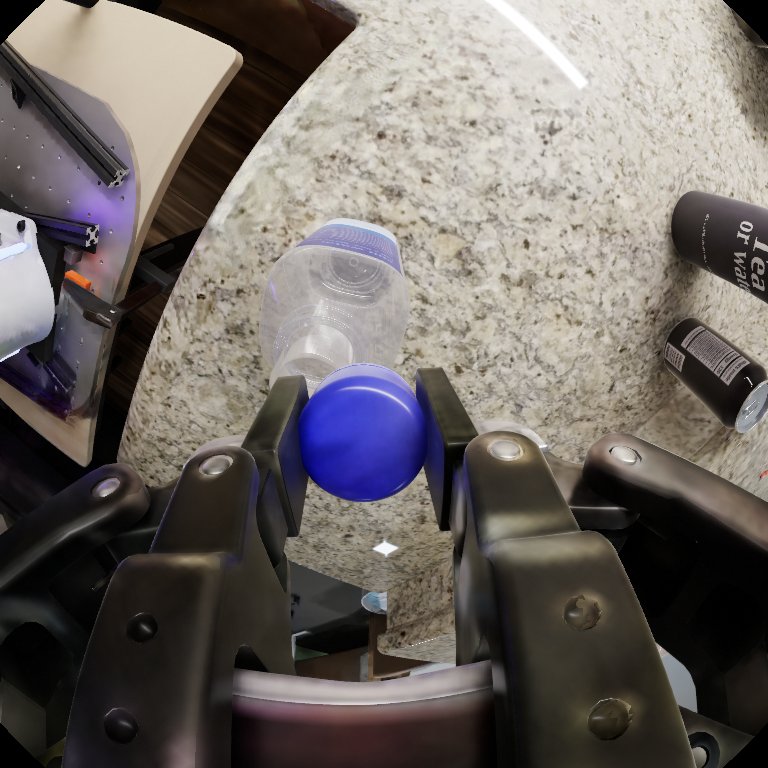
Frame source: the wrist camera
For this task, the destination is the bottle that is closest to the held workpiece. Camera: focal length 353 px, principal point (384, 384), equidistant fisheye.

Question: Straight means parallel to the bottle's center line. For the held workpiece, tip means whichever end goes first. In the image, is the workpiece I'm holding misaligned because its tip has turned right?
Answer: Yes

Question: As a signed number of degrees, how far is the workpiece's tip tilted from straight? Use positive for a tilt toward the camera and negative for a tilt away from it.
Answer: -22°

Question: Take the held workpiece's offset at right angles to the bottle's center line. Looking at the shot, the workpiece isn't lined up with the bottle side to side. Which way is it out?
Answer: Right

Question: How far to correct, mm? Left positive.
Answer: 17.2 mm
